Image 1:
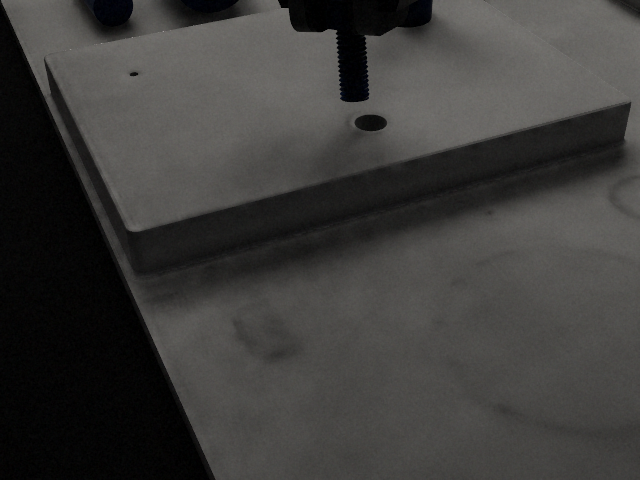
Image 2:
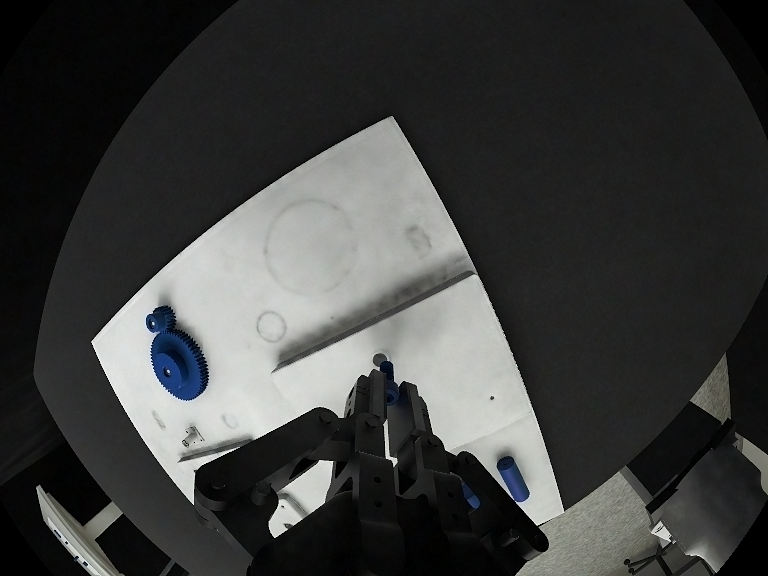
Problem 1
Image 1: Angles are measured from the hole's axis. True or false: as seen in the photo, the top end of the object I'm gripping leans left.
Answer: True
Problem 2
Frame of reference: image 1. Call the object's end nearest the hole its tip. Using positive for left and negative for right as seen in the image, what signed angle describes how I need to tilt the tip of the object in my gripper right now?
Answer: 4°
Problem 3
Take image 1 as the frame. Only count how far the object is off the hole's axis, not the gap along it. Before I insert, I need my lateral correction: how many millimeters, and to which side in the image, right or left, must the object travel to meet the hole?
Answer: 4.5 mm, right
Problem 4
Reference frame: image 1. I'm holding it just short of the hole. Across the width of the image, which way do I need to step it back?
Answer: To the right.
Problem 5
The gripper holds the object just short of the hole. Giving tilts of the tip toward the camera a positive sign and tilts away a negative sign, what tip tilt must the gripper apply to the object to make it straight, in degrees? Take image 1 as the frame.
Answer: -15°
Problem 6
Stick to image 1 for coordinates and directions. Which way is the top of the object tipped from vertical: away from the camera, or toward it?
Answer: away
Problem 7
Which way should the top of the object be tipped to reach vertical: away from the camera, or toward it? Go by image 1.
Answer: toward
